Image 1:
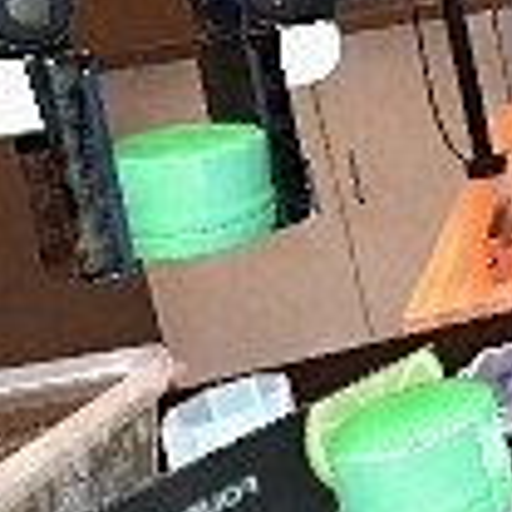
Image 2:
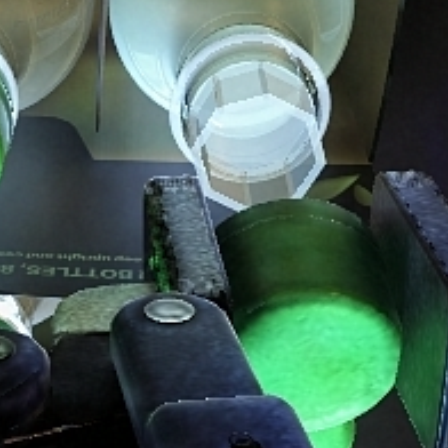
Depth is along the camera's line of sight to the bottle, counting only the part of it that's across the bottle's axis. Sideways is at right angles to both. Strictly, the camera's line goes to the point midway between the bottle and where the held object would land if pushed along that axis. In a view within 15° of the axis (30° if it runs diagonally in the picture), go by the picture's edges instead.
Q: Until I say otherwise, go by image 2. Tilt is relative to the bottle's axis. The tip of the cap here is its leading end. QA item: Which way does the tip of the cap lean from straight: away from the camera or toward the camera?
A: The tip leans 10° toward the camera.
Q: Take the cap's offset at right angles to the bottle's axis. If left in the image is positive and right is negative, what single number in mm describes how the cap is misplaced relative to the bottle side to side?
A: -0.7 mm
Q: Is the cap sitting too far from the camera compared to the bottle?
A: Yes
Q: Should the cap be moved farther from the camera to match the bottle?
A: No
